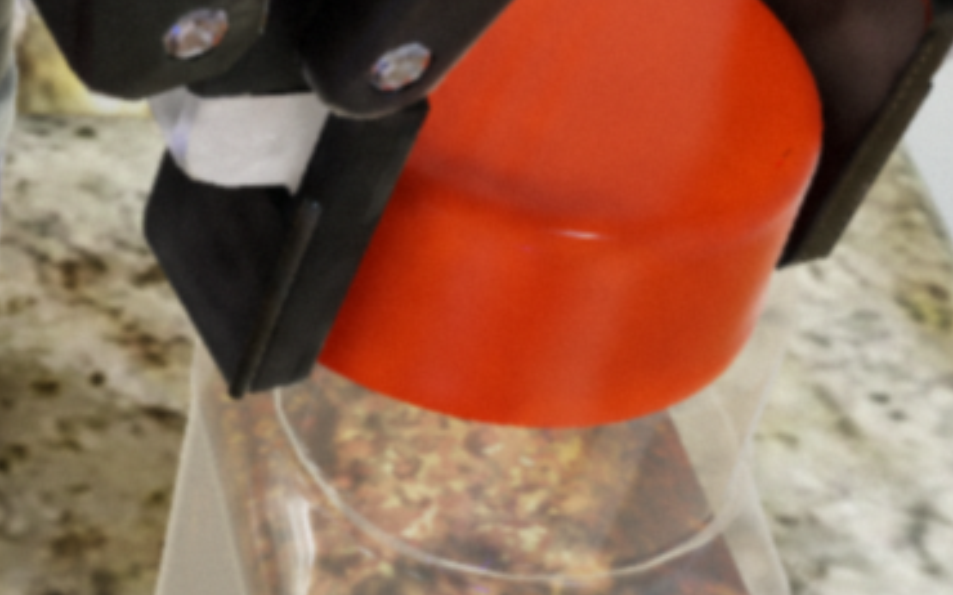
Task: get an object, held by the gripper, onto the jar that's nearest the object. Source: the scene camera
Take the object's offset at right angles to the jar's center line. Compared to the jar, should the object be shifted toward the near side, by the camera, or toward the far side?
Toward the far side, 9.0 mm.
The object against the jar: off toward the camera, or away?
toward the camera
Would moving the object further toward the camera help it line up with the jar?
No
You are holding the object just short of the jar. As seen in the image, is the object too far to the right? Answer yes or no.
No
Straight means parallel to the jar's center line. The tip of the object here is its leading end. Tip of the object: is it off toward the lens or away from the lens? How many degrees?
Toward the lens, 2°
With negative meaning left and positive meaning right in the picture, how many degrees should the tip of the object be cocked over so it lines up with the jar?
3°
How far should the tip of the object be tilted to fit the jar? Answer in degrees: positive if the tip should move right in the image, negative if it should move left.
+3°
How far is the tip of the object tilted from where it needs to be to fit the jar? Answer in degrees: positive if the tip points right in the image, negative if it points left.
-3°
